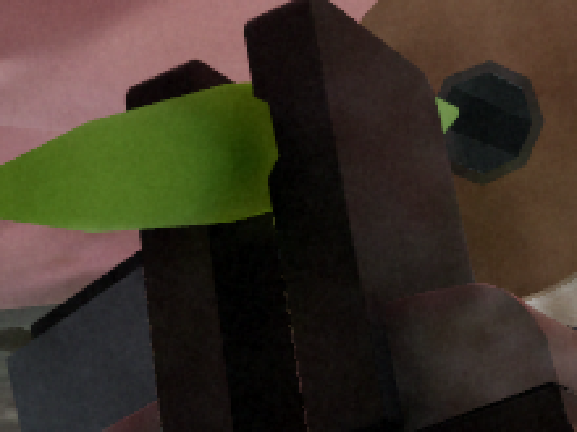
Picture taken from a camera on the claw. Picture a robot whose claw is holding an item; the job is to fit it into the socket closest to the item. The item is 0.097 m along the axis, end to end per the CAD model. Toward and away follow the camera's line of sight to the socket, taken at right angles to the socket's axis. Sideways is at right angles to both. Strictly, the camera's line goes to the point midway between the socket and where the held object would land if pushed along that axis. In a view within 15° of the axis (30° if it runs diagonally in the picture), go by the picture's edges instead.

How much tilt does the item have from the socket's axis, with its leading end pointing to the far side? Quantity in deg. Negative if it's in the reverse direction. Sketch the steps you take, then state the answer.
Leading end at x=455, y=112
50 mm back along its center line: x=273, y=146
If it were straight, that would be at x=224, y=11
The difference has a component of 87.7 px to the near side
At about 9.8 px/mm, that's 87.7 / 9.8 = 8.9 mm
Its back end leans asin(8.9 / 50) = 10° that way, so its leading end points to the far side
So: 10
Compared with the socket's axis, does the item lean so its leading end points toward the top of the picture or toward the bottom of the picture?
Up
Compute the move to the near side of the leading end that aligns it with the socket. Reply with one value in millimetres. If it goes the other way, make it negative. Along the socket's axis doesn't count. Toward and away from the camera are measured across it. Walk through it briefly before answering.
Leading end at x=455, y=112, socket at x=483, y=122
Gap along the axis ≈ 4.3 mm
Pushed straight in, it lands at x=470, y=118
Its miss has a component of 13.7 px to the far side
Scale that way ≈ 7.74 px/mm
Offset = 13.7 / 7.74 = 1.8 mm
So: 1.8
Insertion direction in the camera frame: [0.38, 0.14, 0.92]
